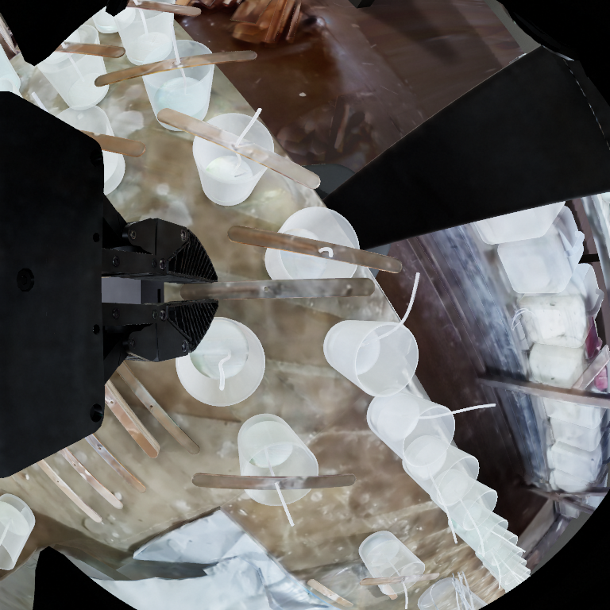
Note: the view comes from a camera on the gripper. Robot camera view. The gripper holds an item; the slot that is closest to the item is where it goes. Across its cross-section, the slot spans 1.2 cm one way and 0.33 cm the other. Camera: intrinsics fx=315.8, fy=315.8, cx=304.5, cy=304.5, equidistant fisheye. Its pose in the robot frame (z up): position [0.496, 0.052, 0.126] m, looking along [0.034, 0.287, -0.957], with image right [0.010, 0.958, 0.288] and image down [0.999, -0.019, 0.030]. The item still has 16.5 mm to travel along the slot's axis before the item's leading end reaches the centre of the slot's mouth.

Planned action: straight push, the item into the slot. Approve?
Not yet. Swing the item's rear end 7.3 degrees toward the viewer, pivoting on its leading end. Move the item 3 mm toward the bottom of the picture and 2 mm toward the viewer. Then guide it straight in.
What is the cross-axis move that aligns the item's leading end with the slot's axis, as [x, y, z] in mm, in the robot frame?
[3.2, -0.8, 1.4]
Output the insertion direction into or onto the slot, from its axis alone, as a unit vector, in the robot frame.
[0.00, -0.87, -0.50]
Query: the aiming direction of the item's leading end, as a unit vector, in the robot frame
[0.01, -0.92, -0.38]
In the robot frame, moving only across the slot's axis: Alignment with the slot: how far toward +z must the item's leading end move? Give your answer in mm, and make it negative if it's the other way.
+1
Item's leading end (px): [180, 292]
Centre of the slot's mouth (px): [159, 297]
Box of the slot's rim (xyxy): [157, 288, 160, 307]
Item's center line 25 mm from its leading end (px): [216, 290]
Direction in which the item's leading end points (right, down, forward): [-0.99, 0.02, 0.10]
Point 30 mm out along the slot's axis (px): [196, 297]
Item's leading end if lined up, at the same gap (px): [178, 297]
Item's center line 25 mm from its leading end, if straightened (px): [213, 291]
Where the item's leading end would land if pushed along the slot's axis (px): [160, 292]
